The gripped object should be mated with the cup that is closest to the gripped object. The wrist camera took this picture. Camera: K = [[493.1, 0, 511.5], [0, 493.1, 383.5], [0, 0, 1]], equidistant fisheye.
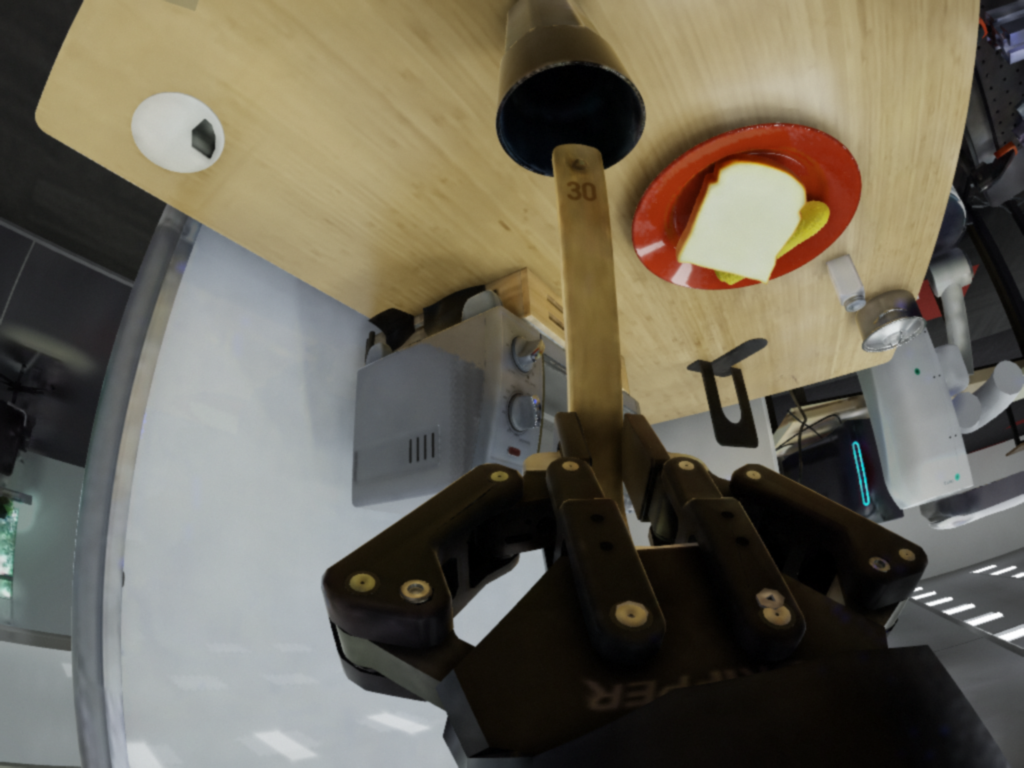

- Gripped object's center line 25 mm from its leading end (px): [578, 184]
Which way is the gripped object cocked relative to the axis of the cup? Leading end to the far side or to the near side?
Near side
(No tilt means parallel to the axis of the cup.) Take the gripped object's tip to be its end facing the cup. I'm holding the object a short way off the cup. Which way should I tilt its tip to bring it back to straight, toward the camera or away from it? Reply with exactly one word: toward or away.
away
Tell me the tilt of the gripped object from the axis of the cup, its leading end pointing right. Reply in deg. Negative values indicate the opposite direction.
+5
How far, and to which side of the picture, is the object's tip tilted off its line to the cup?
5° to the right
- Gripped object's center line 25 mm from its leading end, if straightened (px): [582, 181]
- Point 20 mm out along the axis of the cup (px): [577, 149]
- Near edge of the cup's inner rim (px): [557, 66]
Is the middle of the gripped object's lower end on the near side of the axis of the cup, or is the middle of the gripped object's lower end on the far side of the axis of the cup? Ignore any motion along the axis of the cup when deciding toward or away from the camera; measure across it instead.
Far side
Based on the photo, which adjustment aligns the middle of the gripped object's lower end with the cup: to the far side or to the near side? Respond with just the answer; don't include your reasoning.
Near side
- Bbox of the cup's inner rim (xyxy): [499, 65, 642, 176]
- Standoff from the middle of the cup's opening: 11.1 mm
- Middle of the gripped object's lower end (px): [575, 148]
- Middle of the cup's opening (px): [572, 125]
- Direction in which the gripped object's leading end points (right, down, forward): [0.01, -0.94, 0.33]
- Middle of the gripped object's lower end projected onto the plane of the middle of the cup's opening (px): [572, 135]
